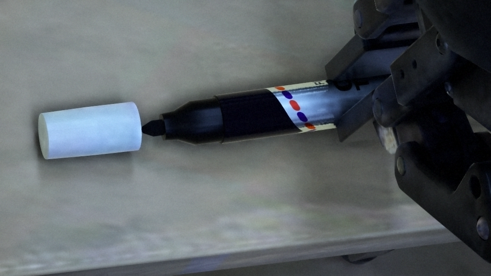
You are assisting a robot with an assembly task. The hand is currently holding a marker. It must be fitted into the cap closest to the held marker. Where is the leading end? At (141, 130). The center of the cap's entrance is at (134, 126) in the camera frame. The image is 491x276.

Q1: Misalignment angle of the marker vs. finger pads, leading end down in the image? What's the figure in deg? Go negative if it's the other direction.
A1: 0
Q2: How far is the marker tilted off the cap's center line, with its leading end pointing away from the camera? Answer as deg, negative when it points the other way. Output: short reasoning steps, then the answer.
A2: Leading end at (141, 130)
50 mm back along its center line: (301, 108)
If it were straight, that would be at (298, 112)
The difference has a component of 3.8 px closer to the camera
At about 1.2 px/mm, that's 3.8 / 1.2 = 3.2 mm
Its tail end leans asin(3.2 / 50) = 4° that way, so its leading end points farther from the camera
Final answer: 4
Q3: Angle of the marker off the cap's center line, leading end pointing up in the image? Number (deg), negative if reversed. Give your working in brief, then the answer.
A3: Leading end at (141, 130)
50 mm back along its center line: (301, 108)
If it were straight, that would be at (298, 112)
The difference has a component of 3.9 px up in the image
At about 3.29 px/mm, that's 3.9 / 3.29 = 1.2 mm
Its tail end leans asin(1.2 / 50) = 1° that way, so its leading end points down in the image
Final answer: -1
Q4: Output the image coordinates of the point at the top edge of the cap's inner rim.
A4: (132, 102)
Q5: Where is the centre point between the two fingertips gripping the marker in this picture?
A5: (362, 101)
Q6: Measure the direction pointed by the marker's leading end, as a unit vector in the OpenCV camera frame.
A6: [-0.95, 0.13, -0.27]
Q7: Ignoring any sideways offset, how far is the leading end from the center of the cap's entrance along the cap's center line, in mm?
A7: 1.4 mm
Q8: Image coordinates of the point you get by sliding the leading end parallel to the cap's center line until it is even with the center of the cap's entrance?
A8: (136, 130)
